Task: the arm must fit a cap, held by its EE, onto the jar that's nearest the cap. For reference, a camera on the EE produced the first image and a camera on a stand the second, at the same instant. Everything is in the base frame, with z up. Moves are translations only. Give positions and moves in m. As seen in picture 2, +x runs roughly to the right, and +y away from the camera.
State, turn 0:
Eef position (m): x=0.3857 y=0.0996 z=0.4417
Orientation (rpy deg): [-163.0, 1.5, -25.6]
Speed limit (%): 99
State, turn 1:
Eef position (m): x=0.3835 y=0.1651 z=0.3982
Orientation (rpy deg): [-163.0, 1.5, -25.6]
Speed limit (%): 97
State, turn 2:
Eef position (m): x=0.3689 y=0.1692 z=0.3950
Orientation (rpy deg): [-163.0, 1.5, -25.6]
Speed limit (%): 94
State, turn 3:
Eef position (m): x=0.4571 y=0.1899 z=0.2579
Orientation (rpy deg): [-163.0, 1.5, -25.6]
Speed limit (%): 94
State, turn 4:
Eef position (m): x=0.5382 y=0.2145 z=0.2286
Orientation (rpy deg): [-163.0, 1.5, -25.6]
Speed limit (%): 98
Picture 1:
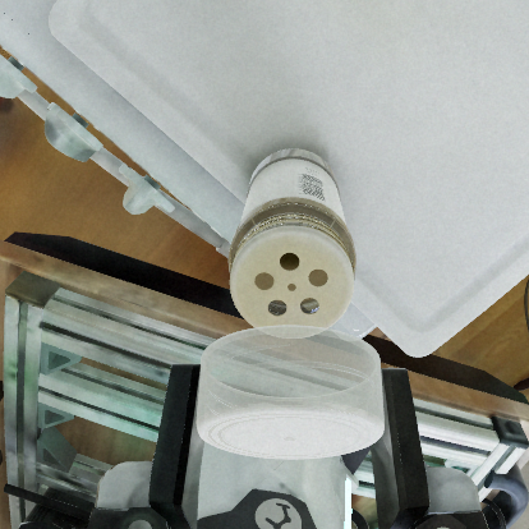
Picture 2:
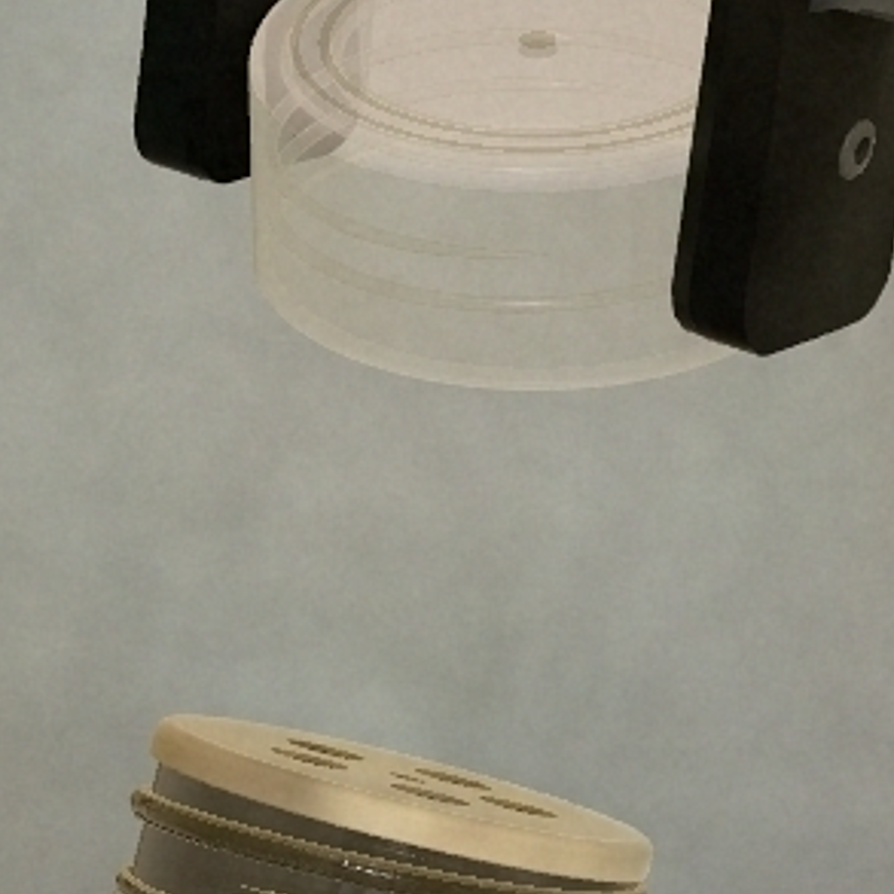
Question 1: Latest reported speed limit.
98%

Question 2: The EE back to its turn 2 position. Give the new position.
x=0.3689 y=0.1692 z=0.3950

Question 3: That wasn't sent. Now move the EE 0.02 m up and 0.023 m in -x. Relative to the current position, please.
x=-0.0230 y=0.0000 z=0.0200
